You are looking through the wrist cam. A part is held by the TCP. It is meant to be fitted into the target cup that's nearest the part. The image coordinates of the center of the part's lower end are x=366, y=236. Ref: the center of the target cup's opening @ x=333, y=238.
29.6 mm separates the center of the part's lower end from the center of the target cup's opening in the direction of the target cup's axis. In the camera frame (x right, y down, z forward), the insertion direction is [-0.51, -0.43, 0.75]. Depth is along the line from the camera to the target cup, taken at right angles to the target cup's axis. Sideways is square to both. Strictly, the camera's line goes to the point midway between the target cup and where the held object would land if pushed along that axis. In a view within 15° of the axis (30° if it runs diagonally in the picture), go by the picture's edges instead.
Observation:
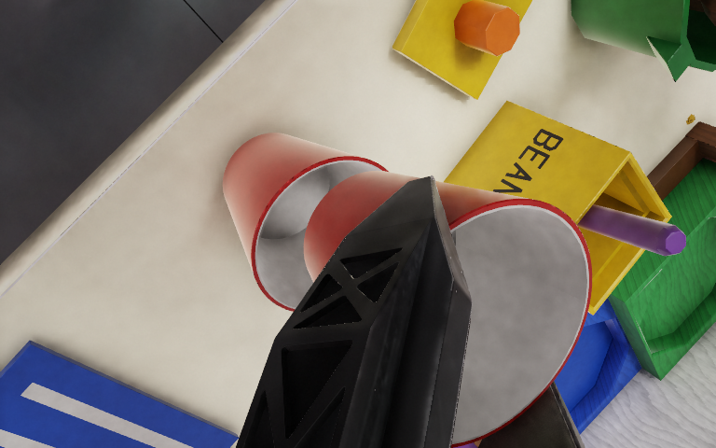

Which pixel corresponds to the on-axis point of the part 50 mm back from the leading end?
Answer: x=489, y=331
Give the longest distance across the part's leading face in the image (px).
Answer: 139 px
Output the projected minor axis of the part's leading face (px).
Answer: 111 px
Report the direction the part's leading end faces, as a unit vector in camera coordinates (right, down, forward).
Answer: [-0.46, -0.35, 0.81]
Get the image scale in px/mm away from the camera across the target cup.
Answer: 2.5
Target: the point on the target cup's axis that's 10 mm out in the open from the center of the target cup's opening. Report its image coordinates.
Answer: x=349, y=253
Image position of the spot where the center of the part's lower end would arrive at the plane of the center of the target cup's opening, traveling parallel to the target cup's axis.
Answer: x=313, y=191
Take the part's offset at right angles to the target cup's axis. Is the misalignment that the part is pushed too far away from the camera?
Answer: No
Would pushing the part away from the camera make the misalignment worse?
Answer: No
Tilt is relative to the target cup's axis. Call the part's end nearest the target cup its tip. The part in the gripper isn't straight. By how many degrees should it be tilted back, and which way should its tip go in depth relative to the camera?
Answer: 6°, tip toward the camera
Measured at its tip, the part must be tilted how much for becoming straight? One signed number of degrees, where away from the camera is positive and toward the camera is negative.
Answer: -6°
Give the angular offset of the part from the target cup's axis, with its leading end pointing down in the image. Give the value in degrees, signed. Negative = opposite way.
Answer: 1
